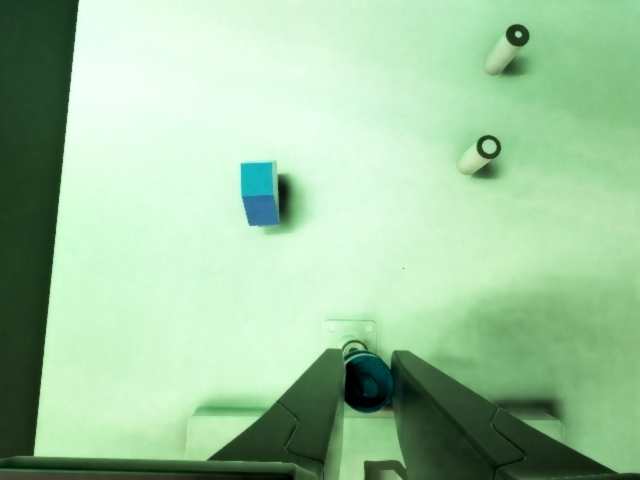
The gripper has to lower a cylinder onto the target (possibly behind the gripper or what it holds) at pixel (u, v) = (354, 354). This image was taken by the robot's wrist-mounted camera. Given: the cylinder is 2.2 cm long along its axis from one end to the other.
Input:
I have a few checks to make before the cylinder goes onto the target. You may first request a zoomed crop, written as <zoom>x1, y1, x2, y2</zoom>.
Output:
<zoom>310, 300, 430, 420</zoom>
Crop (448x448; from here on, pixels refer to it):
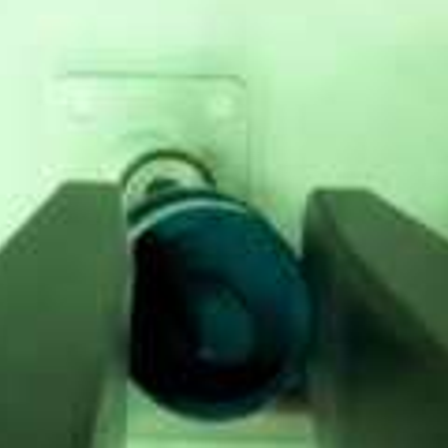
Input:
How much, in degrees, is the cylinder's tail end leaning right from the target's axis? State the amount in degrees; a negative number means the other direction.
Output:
-2
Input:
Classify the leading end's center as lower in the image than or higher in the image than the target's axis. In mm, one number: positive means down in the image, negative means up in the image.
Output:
5
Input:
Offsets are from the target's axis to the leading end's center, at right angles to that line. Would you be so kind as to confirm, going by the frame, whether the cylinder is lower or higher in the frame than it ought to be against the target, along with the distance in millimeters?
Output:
Lower, 5 mm
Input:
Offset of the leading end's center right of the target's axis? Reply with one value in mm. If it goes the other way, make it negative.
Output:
1
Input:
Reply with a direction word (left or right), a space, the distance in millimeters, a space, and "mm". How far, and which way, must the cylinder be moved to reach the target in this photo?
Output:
left 1 mm
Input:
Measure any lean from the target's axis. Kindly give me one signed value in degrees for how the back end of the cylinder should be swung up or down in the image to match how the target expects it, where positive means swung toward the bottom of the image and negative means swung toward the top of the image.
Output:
+5°
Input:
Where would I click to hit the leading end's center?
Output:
(192, 285)
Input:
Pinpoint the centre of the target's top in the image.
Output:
(167, 203)
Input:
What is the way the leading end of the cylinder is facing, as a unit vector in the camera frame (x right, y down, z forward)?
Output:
[0.01, 0.20, 0.98]
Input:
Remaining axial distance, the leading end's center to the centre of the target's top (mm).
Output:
Can't tell exactly when looking along the axis: probably 2 to 16 mm. A look from the side would settle it.
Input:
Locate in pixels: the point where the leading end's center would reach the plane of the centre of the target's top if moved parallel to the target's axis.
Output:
(182, 268)
